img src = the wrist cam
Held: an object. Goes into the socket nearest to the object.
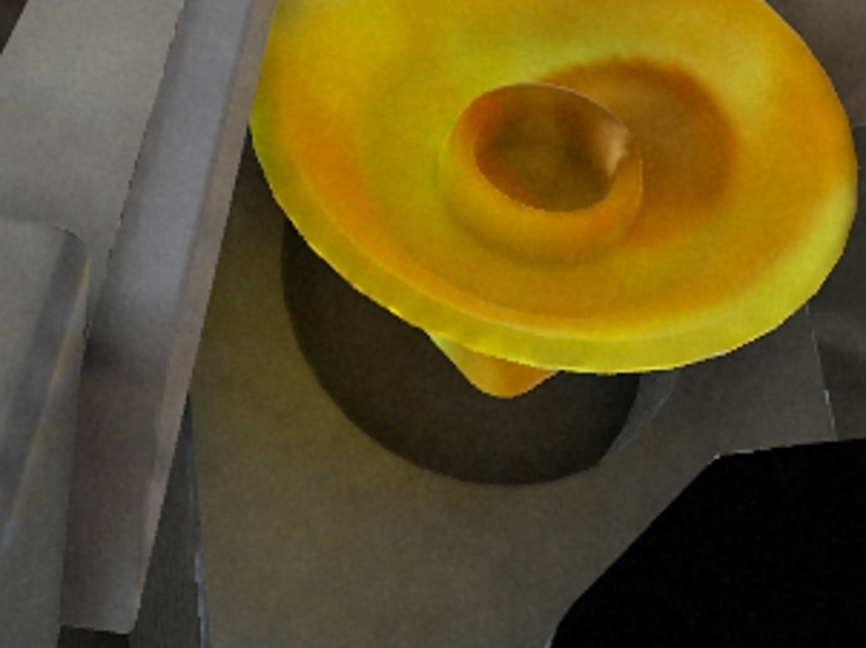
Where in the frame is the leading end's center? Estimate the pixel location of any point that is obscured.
(507, 281)
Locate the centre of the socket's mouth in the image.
(494, 270)
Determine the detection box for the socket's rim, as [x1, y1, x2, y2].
[280, 75, 694, 486]
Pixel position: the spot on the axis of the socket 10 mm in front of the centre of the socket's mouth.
(539, 217)
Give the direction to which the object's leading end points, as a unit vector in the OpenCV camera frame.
[-0.22, 0.71, 0.67]
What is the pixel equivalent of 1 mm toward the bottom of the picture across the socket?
13.8
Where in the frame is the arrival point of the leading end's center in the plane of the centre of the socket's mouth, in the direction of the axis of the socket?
(487, 304)
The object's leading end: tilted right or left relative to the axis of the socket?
Right
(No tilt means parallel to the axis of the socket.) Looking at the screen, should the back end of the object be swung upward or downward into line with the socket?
downward
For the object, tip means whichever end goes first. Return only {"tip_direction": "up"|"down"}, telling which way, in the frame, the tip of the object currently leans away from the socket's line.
{"tip_direction": "down"}
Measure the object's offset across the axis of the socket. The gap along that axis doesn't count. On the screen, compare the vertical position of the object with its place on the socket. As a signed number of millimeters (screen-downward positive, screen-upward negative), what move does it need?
-2.5 mm
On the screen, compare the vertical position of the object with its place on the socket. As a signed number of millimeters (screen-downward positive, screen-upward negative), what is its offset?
+2.5 mm
